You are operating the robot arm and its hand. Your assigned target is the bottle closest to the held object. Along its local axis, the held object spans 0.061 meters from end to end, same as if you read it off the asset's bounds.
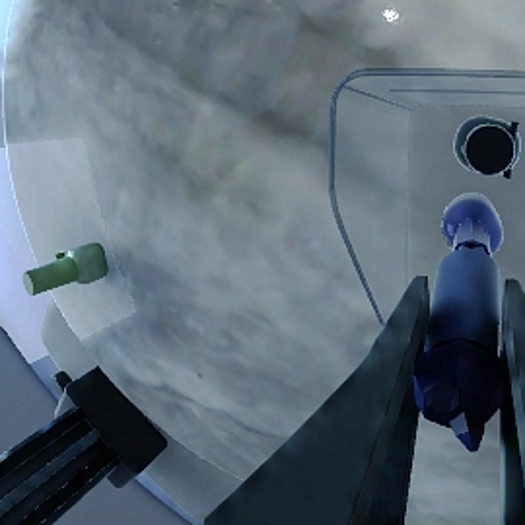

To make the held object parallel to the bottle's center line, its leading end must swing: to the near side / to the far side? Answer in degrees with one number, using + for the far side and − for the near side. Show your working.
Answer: If it were straight, the held object would be seen about 20° from end-on
It's seen about 34° from end-on
Its back end leans 34 - 20 = 14° to the far side, so its leading end points to the near side
Final answer: 14

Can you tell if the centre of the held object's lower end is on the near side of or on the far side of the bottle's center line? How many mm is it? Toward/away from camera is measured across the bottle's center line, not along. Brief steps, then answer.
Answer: Leading end at x=468, y=275, bottle at x=471, y=258
Gap along the axis ≈ 27.9 mm
Pushed straight on, it lands at x=470, y=251
Its miss has a component of 7.3 px to the near side
Scale that way ≈ 2.45 px/mm
Offset = 7.3 / 2.45 = 3.0 mm
Final answer: 3.0 mm to the near side
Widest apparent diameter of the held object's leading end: 63 px
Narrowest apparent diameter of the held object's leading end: 52 px
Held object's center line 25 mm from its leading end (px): x=464, y=325
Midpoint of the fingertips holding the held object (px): x=466, y=290
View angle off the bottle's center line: 17 degrees
